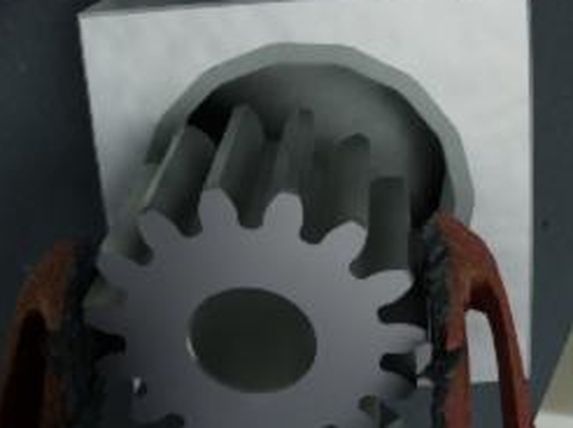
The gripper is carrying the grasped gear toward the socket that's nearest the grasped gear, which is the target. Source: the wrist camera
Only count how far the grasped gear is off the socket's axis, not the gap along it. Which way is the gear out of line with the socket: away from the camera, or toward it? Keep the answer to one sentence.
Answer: It is out of line away from the camera.
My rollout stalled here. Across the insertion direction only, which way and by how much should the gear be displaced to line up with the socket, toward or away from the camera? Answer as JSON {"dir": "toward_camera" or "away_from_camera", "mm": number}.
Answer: {"dir": "toward_camera", "mm": 4}
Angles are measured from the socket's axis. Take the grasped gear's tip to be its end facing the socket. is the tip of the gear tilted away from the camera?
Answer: no
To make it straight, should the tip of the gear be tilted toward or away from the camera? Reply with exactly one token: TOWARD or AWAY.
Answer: AWAY
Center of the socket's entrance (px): [305, 208]
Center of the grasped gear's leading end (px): [272, 241]
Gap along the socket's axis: 4 mm
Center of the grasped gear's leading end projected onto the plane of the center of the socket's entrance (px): [274, 230]
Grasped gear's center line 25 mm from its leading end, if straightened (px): [255, 321]
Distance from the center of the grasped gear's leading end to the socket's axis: 6 mm
